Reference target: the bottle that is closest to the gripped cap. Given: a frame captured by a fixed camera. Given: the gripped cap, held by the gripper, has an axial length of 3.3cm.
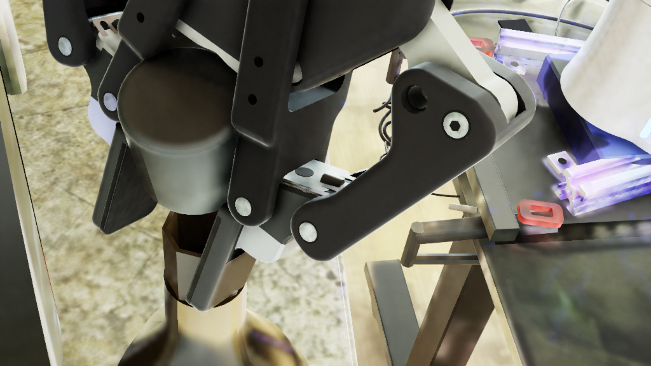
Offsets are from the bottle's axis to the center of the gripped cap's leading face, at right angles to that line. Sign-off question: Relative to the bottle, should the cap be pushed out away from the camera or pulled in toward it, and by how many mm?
Out away from the camera, 3.2 mm

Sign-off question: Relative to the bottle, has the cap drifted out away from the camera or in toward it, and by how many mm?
In toward the camera, 3.2 mm

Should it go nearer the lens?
No

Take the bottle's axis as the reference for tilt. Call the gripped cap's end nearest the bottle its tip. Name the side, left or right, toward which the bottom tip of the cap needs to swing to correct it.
left

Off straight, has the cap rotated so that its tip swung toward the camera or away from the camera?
Away from the camera

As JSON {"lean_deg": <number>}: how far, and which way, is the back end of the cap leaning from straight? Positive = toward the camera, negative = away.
{"lean_deg": 12}

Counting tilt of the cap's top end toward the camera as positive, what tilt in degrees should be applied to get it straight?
-12°

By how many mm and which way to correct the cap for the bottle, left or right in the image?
1.8 mm right
